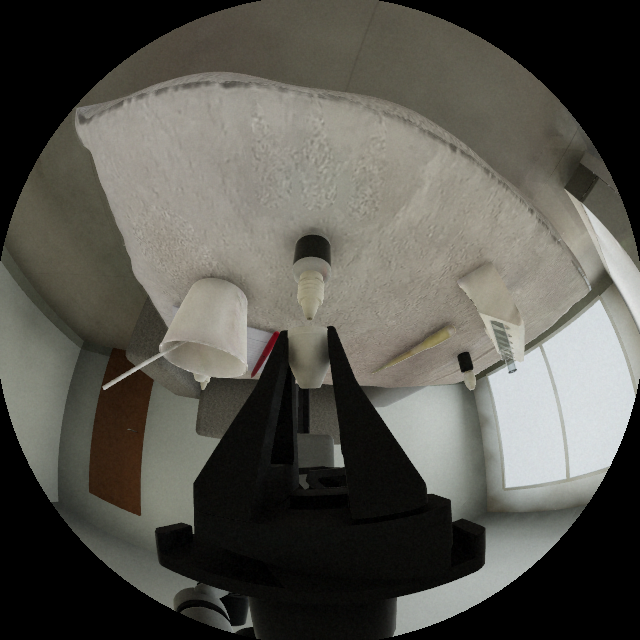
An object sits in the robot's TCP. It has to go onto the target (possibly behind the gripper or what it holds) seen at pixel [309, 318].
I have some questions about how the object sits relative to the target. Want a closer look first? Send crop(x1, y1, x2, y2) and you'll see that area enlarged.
crop(250, 280, 370, 400)
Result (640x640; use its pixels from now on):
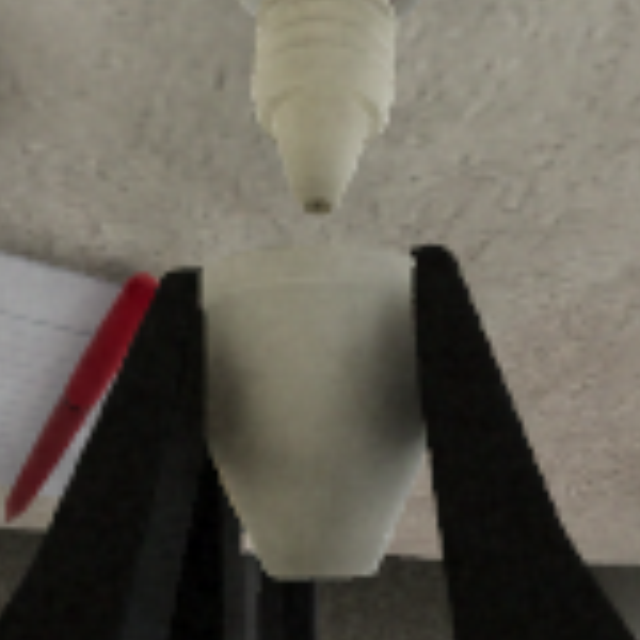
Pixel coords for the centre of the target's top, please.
(317, 207)
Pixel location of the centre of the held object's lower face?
(313, 275)
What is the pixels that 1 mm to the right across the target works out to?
11.2
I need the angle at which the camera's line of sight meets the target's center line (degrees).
57°
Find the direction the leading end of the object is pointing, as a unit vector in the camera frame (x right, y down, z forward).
[-0.04, -0.95, 0.31]
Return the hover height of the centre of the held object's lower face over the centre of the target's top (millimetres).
7.1 mm
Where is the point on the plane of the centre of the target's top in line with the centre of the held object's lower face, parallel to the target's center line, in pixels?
(314, 205)
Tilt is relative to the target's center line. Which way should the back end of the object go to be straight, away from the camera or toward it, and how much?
Toward the camera, 14 degrees.
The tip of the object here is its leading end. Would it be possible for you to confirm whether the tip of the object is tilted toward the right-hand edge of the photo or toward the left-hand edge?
It is tilted toward the left-hand edge.
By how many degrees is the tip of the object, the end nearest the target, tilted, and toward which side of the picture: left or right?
2° to the left
